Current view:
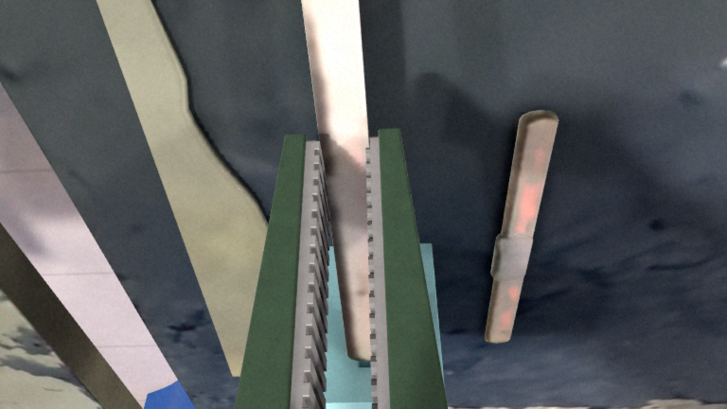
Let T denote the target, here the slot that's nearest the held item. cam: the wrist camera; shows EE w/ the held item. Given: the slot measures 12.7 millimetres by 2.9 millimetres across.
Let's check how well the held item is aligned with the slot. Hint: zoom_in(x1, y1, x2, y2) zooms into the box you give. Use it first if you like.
zoom_in(290, 260, 410, 380)
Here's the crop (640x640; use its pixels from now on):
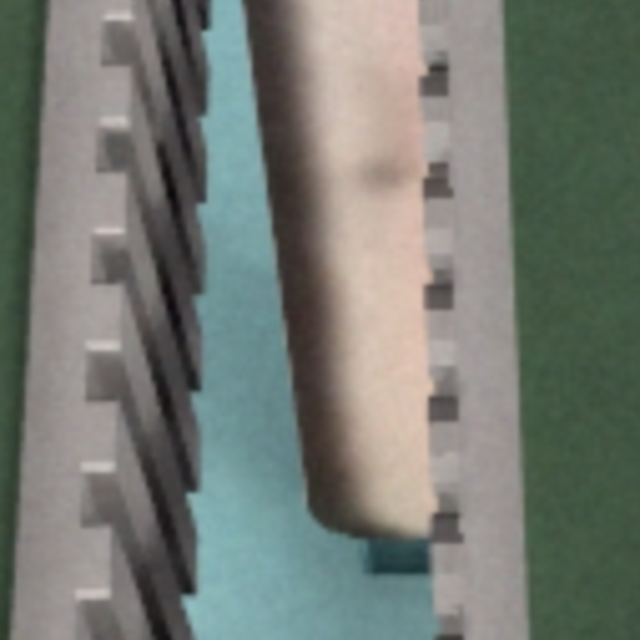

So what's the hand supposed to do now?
Tilt the held item's back end 10.6 degrees towards the camera, pivoting on its leading end. Turn it 3.1 degrees clockwise, as seen from its back end. Move the held item 3.2 mm right and 0.6 mm towards the camera. Then slide it straight in.
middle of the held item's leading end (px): [409, 532]
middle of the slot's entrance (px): [466, 551]
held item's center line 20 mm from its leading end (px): [385, 287]
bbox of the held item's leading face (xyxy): [326, 515, 493, 549]
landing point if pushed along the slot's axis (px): [411, 548]
